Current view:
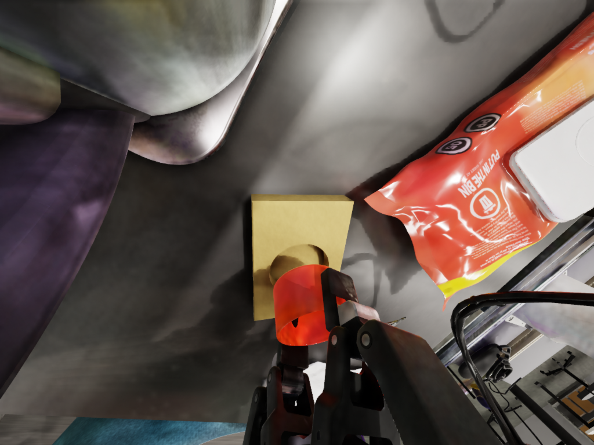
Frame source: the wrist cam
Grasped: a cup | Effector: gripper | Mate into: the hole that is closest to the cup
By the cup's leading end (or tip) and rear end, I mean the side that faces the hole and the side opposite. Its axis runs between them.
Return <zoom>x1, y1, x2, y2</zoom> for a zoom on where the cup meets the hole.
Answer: <zoom>210, 200, 360, 350</zoom>
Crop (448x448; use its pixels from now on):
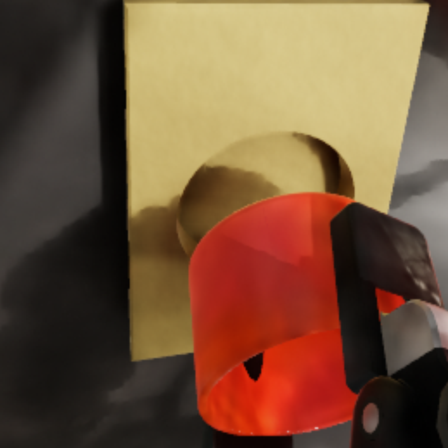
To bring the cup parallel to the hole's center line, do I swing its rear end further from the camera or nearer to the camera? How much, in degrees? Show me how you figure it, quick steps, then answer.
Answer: If it were straight, the cup would be seen about 45° from end-on
It's seen about 58° from end-on
Its rear end leans 58 - 45 = 13° further from the camera, so its leading end points nearer to the camera
Answer: nearer, 13°
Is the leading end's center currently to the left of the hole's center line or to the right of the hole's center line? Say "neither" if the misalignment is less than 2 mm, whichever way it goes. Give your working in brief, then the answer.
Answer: Leading end at (284, 249), hole at (268, 211)
Gap along the axis ≈ 16.2 mm
Pushed straight in, it lands at (269, 211)
Its miss has a component of 1.0 px to the right
Scale that way ≈ 3.49 px/mm
Offset = 1.0 / 3.49 = 0.3 mm
Answer: neither
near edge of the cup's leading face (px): (260, 195)
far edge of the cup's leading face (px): (304, 293)
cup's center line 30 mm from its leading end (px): (314, 366)
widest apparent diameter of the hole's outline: 184 px
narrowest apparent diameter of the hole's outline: 143 px
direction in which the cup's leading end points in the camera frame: [-0.19, -0.62, 0.76]
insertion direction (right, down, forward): [-0.23, -0.40, 0.89]
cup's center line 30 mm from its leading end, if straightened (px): (322, 345)
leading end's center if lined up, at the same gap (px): (283, 249)
